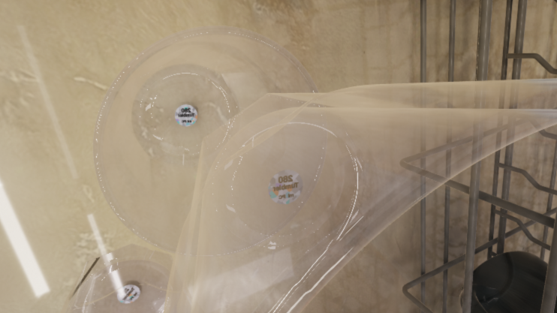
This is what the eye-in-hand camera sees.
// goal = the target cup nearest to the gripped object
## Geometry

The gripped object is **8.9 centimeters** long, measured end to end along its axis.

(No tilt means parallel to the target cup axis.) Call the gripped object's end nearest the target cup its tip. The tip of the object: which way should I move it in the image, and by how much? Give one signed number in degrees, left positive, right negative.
6.7°
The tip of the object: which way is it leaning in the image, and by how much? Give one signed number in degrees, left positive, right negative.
-6.7°
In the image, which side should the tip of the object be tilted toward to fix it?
Left
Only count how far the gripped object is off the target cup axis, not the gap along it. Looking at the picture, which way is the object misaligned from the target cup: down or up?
Down
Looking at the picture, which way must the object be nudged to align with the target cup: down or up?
Up
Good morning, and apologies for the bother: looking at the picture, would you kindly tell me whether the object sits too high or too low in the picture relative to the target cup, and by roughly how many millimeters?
Too low, by 11.2 mm
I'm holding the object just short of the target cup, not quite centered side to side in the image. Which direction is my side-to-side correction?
Leftward.
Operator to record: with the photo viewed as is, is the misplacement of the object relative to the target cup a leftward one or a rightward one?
Rightward
